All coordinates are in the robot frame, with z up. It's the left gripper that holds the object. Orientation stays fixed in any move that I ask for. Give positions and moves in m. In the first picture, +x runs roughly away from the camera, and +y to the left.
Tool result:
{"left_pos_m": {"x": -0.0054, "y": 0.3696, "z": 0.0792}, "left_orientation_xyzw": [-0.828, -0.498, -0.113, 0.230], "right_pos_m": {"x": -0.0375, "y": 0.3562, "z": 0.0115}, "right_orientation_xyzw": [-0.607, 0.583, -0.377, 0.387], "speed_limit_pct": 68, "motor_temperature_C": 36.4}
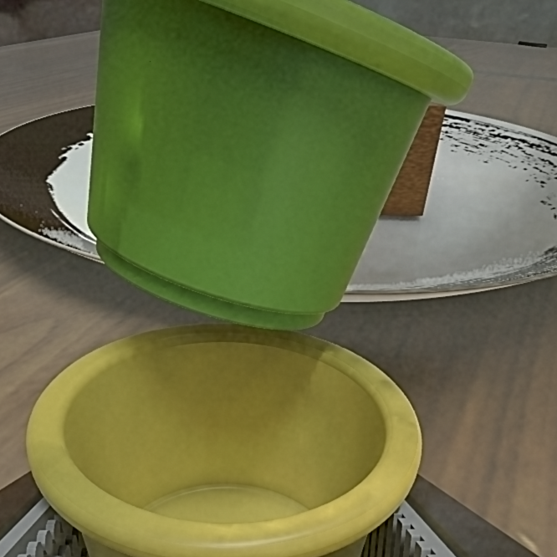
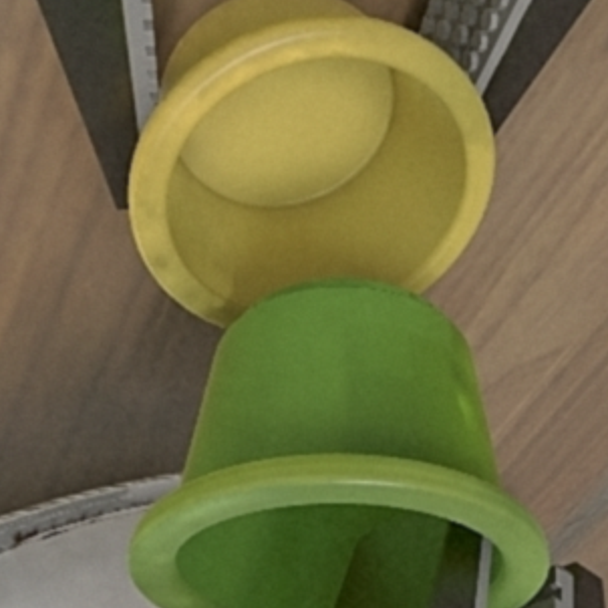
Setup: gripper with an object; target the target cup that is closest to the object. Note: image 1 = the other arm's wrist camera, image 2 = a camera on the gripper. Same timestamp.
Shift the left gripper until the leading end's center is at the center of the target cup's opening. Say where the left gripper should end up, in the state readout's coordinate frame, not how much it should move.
{"x": -0.0279, "y": 0.3666, "z": 0.0704}
